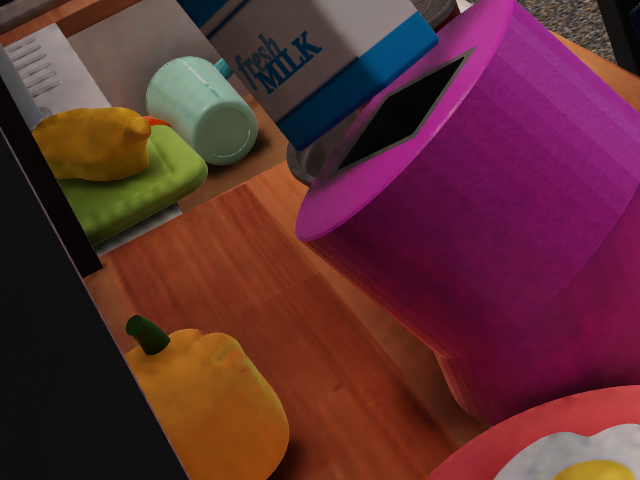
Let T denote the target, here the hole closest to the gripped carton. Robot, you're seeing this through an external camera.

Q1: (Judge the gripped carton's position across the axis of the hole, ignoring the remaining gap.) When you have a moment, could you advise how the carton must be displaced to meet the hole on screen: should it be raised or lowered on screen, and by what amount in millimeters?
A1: Raised, 2.0 mm

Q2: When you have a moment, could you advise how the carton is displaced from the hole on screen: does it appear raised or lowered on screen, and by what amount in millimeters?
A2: Lowered, 2.0 mm

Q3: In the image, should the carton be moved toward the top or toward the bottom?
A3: Top

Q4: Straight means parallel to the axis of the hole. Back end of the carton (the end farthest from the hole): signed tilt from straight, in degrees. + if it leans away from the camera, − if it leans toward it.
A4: 10°

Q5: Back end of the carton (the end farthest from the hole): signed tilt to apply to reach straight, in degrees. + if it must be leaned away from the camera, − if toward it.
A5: -10°

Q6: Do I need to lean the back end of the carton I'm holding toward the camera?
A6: Yes.

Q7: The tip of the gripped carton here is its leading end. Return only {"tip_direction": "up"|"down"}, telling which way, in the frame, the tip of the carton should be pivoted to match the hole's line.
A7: {"tip_direction": "up"}
